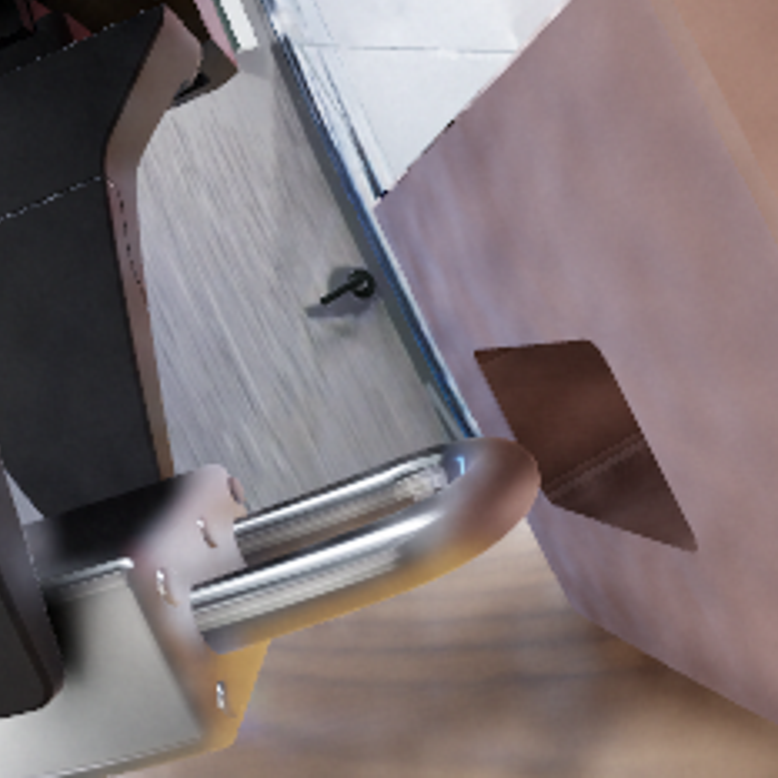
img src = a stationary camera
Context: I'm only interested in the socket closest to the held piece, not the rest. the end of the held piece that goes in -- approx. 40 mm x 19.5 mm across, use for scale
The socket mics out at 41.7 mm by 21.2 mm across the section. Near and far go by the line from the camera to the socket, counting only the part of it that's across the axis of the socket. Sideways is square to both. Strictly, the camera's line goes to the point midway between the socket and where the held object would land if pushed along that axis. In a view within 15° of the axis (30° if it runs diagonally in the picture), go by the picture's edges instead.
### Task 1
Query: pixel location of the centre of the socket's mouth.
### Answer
[567, 437]
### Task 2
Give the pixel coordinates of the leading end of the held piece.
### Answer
[535, 461]
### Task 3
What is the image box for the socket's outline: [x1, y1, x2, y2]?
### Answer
[470, 338, 705, 556]
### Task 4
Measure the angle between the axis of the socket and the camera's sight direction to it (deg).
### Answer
75°
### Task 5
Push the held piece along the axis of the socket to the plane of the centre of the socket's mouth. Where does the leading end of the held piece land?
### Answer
[570, 442]
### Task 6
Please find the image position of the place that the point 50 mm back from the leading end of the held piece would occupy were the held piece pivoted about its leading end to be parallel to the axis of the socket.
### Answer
[67, 672]
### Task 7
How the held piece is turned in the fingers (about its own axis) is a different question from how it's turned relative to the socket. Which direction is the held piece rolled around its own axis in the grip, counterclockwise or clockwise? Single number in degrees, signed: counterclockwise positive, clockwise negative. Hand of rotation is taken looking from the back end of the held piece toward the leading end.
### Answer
-4
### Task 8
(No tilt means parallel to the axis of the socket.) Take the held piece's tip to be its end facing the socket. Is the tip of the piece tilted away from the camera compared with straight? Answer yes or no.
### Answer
no
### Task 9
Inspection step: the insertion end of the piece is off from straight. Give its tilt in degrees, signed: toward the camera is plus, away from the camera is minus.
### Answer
12°
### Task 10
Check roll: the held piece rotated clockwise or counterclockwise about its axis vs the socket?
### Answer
Clockwise
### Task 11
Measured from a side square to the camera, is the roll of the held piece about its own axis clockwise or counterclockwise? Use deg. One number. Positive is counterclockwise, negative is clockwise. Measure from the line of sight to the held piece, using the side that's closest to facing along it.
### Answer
-15
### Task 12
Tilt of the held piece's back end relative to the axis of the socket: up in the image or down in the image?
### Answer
Up
